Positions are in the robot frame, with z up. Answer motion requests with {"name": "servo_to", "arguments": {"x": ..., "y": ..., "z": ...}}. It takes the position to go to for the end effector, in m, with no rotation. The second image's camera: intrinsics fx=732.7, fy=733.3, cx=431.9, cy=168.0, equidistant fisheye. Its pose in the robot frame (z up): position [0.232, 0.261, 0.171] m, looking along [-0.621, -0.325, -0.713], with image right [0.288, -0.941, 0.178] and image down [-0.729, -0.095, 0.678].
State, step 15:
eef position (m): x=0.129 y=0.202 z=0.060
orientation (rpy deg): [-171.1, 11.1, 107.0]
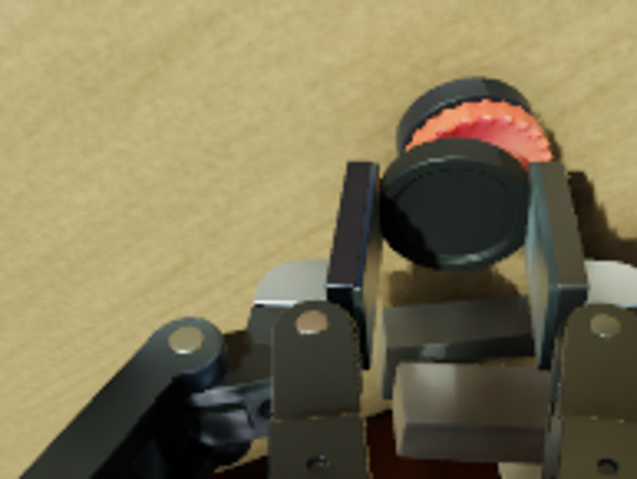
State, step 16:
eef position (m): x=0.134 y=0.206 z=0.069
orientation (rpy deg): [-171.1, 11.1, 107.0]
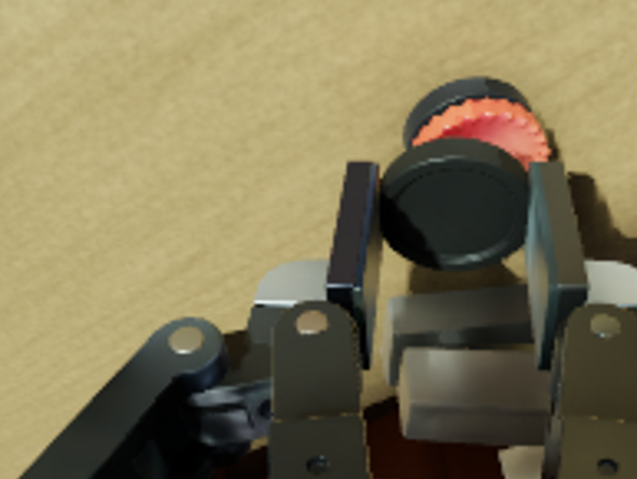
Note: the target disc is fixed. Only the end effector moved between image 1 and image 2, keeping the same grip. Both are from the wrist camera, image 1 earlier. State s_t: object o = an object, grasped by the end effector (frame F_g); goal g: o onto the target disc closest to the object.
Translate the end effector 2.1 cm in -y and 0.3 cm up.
{"name": "servo_to", "arguments": {"x": 0.134, "y": 0.185, "z": 0.072}}
